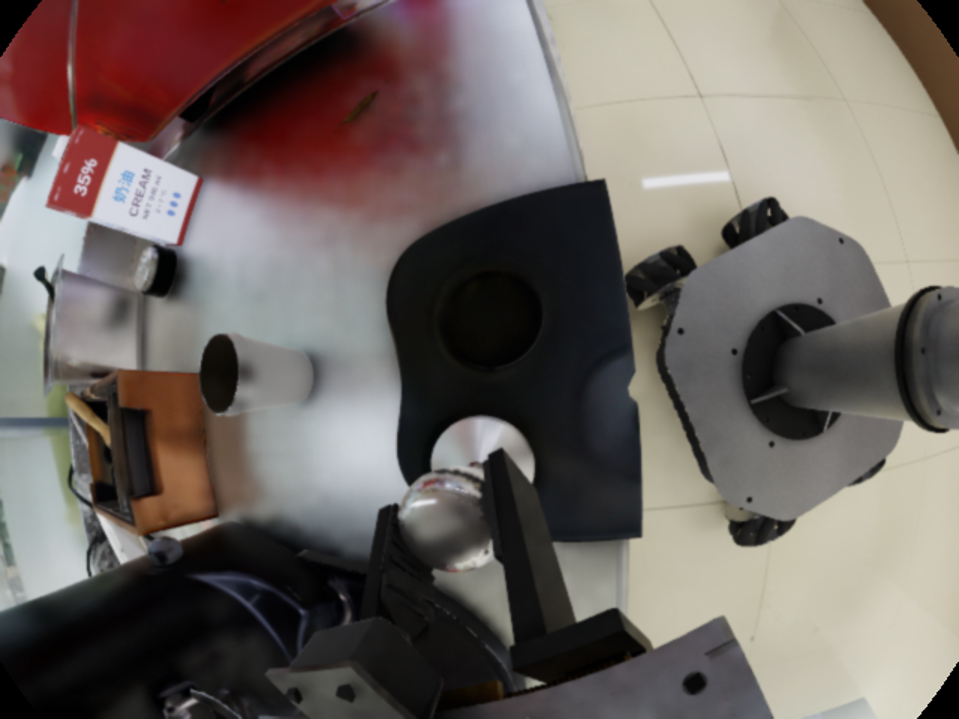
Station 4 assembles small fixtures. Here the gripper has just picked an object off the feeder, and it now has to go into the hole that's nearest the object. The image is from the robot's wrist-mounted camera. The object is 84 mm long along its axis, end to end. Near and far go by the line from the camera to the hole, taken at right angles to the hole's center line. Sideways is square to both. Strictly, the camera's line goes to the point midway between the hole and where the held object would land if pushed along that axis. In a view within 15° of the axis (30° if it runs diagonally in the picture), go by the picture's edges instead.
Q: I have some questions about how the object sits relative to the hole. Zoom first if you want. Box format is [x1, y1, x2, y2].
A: [350, 320, 650, 620]
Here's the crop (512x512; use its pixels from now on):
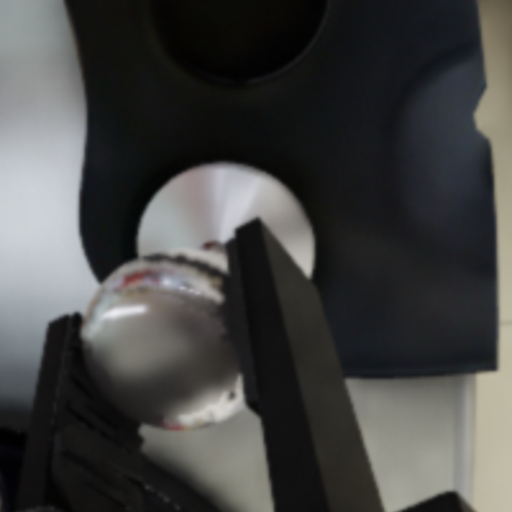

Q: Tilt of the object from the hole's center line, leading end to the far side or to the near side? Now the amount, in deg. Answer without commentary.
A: Far side, 5 degrees

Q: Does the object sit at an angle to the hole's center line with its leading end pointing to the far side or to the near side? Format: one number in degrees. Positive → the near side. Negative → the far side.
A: -5

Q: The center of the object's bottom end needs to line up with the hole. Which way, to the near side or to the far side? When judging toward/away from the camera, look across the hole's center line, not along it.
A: Far side

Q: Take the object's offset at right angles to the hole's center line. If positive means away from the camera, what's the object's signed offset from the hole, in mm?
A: -10.4 mm

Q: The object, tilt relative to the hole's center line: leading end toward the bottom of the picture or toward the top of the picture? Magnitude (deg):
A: Up, 10 degrees

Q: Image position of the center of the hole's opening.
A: [208, 254]

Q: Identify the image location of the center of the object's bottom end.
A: [226, 248]

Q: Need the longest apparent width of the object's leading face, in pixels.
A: 174 px

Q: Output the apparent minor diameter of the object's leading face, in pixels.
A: 162 px

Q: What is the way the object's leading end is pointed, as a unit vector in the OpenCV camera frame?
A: [0.17, -0.04, 0.98]

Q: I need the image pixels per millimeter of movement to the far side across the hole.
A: 2.6

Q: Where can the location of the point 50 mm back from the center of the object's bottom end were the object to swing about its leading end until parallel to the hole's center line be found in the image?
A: [162, 284]

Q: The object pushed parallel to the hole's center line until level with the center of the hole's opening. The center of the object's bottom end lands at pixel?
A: [234, 243]

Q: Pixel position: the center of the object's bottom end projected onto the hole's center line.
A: [200, 259]
